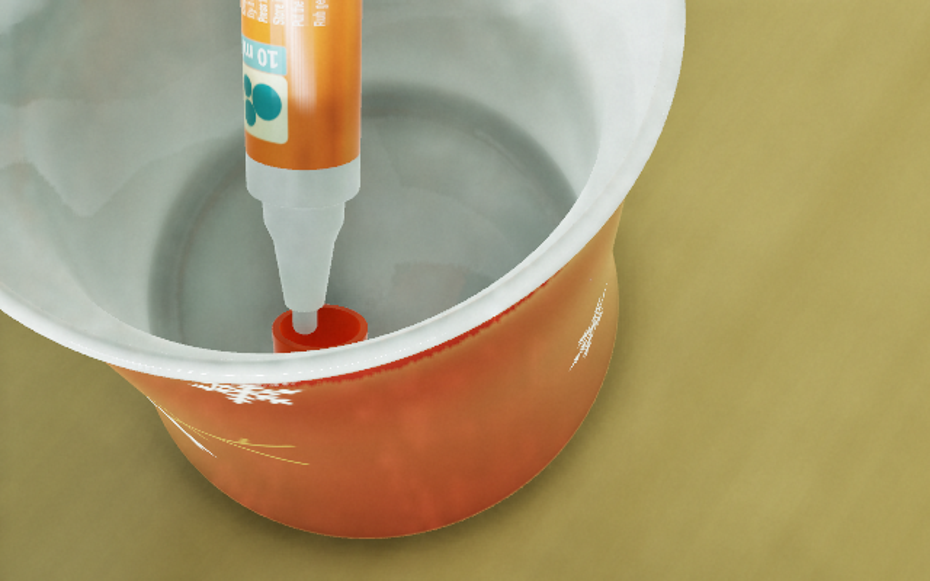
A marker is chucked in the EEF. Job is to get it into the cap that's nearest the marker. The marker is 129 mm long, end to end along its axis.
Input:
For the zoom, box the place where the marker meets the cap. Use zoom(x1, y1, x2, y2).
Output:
zoom(180, 200, 440, 460)
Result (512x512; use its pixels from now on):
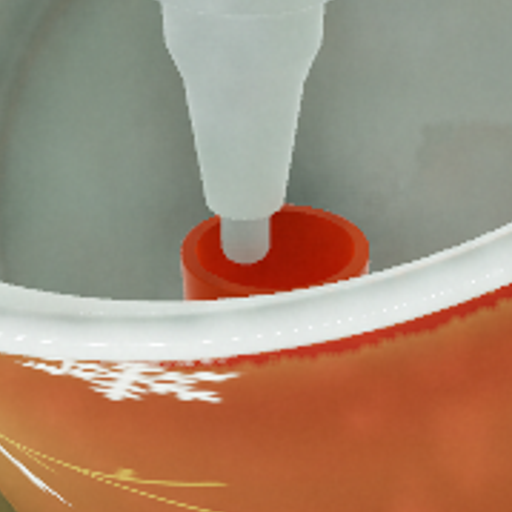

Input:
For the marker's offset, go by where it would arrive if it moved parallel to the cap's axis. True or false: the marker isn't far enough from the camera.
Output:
True

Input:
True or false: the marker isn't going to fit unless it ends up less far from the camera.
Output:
False

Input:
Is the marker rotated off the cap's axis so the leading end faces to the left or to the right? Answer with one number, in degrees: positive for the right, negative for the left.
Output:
0

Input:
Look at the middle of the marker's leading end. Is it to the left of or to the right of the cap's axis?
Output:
Left

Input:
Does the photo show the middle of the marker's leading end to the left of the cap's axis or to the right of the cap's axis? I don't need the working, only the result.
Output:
Left

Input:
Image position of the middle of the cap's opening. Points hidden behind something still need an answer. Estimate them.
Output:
(275, 248)

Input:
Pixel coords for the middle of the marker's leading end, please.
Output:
(245, 257)

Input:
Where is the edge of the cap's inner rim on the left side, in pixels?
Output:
(195, 249)

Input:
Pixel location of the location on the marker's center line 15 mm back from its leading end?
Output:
(244, 88)

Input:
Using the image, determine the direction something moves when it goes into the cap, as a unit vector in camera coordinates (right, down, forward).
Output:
[-0.06, 0.89, 0.46]

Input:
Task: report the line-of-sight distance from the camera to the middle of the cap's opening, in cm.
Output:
17.6 cm

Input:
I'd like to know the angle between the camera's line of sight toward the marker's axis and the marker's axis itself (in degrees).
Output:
60°

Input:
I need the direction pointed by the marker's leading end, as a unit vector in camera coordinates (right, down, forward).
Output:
[-0.06, 0.89, 0.46]

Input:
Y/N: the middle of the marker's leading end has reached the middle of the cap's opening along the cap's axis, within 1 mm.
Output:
Yes

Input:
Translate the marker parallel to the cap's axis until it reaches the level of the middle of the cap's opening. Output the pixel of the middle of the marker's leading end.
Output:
(245, 258)
